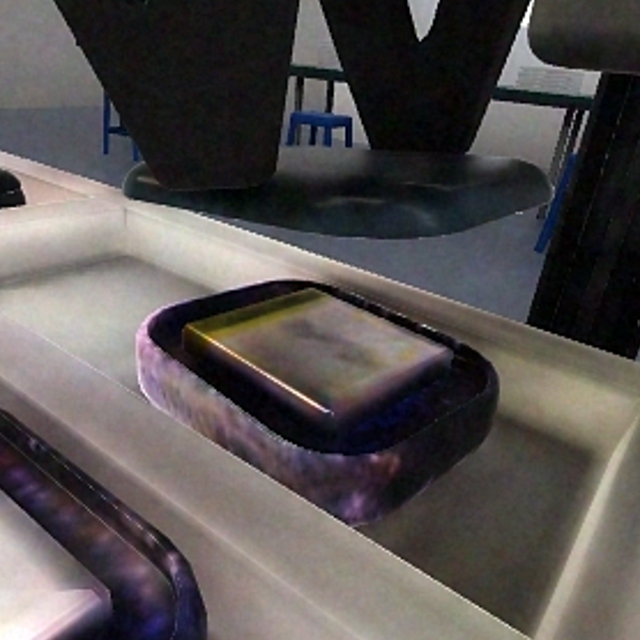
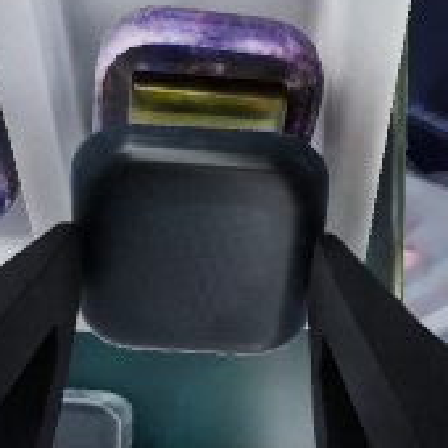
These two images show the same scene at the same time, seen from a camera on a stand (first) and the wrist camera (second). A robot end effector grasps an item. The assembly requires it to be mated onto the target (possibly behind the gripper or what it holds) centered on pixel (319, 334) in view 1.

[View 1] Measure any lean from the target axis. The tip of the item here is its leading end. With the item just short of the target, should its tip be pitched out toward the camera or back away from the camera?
Back away from the camera
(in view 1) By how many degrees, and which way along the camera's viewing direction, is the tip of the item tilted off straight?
4° toward the camera
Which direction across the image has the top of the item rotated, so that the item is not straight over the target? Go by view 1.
Left
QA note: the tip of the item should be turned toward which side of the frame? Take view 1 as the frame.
Left
